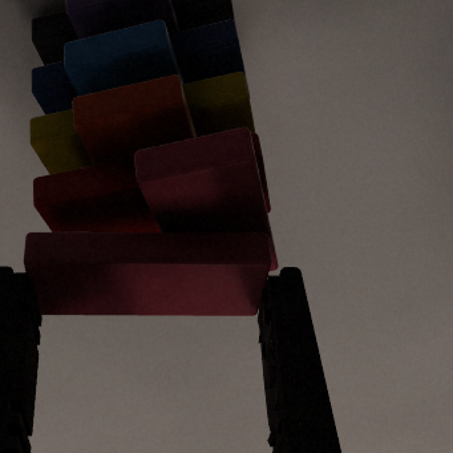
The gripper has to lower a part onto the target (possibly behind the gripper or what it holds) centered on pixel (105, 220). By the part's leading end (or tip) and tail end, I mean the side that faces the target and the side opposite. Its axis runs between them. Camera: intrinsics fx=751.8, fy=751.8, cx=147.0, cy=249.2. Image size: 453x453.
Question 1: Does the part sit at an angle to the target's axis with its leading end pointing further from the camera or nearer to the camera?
further
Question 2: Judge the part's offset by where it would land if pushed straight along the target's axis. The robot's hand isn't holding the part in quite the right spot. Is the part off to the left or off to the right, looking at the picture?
It's off to the right.
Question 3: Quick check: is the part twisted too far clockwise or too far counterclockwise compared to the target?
clockwise
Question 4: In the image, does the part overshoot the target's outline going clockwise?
Yes.
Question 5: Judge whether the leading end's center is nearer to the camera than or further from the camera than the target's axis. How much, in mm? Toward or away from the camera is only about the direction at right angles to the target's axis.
nearer, 0.7 mm
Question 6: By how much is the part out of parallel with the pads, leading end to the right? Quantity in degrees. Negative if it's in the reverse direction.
0
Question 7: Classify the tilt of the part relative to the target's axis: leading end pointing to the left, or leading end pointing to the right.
right
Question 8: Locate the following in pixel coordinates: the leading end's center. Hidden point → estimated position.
(146, 260)
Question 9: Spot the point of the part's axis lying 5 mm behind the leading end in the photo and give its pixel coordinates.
(147, 283)
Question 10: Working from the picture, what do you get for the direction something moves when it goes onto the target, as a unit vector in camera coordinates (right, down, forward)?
[-0.09, -0.88, 0.47]
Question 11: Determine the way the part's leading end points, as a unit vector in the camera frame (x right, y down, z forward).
[-0.01, -0.84, 0.55]
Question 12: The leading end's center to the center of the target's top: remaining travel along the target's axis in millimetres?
9.7 mm
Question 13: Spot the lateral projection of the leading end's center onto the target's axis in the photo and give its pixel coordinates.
(108, 265)
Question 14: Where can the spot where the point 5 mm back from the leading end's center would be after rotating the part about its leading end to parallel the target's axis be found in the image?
(149, 284)
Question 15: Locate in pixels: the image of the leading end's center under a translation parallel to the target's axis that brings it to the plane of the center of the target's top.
(142, 215)
